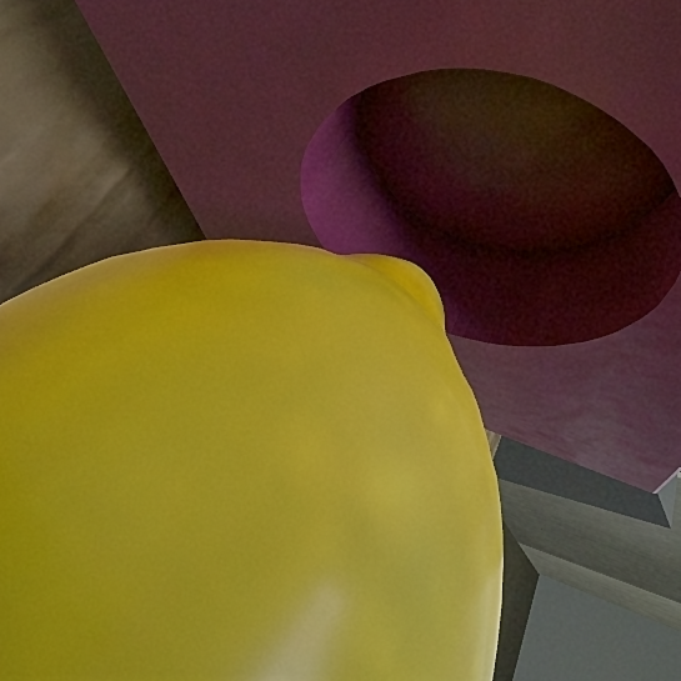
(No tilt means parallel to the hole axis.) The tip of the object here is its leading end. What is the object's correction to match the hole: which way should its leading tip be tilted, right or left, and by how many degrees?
Left, 12.5 degrees

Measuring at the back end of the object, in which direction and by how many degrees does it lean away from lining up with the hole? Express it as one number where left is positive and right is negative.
+12.5°

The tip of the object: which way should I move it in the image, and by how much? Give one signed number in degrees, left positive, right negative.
12.5°

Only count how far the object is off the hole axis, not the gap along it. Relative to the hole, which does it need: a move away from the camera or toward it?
toward

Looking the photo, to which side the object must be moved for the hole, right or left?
Right

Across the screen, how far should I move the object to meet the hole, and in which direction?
2.3 mm to the right

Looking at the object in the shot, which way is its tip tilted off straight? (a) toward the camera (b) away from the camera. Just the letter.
a

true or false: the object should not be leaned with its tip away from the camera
false

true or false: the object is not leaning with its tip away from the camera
true
